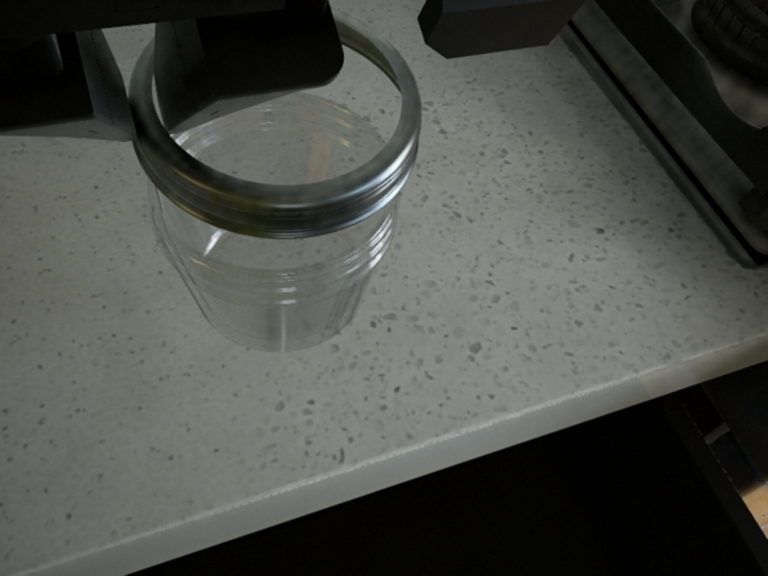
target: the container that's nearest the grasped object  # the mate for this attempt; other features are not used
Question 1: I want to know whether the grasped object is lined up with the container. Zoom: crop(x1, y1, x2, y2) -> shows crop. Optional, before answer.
crop(40, 0, 500, 460)
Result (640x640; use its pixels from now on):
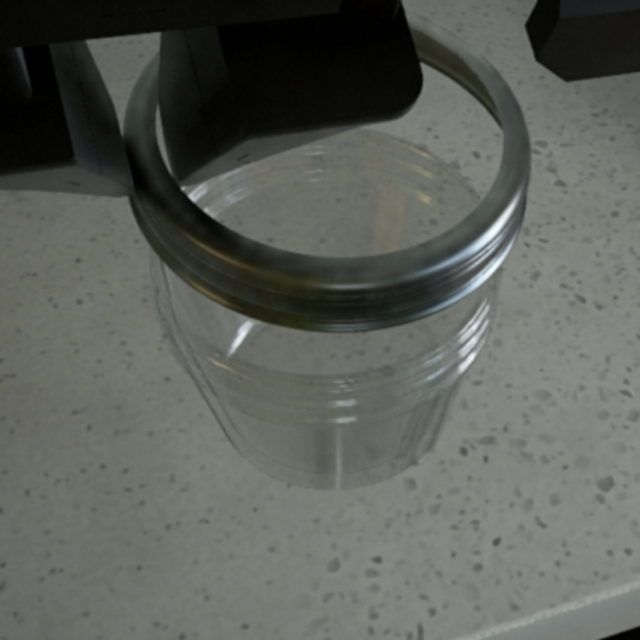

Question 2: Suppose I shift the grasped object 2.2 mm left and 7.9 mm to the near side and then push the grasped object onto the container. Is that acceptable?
Not yet. Tilt the grasped object's rear end 3 degrees left and 4 degrees to the far side, pivoting on its leading end. Then make that move, and guide it straight on.
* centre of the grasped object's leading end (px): (333, 171)
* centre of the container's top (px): (327, 239)
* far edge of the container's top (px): (321, 121)
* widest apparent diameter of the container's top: 355 px
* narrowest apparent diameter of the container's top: 259 px
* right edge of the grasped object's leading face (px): (524, 175)
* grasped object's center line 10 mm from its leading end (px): (334, 139)
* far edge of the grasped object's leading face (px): (326, 37)
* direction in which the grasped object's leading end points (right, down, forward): [-0.15, 0.50, 0.85]
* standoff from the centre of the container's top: 13.8 mm
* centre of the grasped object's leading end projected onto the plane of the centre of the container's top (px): (335, 214)
